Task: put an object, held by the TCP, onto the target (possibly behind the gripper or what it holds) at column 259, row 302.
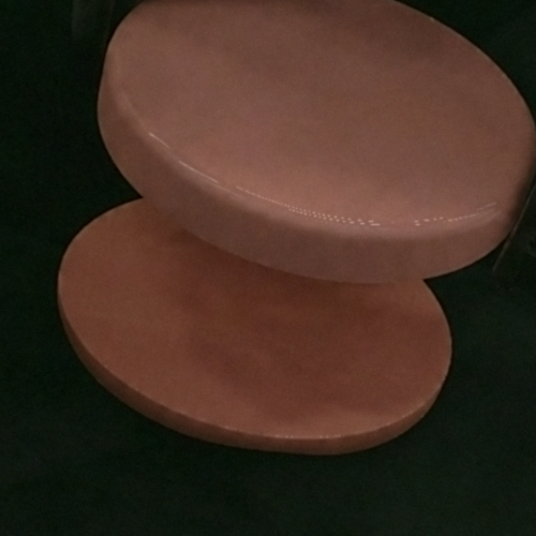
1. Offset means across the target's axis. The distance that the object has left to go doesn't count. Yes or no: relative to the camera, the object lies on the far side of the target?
No

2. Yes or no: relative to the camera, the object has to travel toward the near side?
No

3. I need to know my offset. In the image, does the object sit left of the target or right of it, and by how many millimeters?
Right of it, 2 mm

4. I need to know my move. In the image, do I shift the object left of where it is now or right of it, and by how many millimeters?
Left of it, 2 mm

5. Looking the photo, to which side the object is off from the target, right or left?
Right

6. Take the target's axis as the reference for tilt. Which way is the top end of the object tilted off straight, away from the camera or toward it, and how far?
Toward the camera, 5 degrees
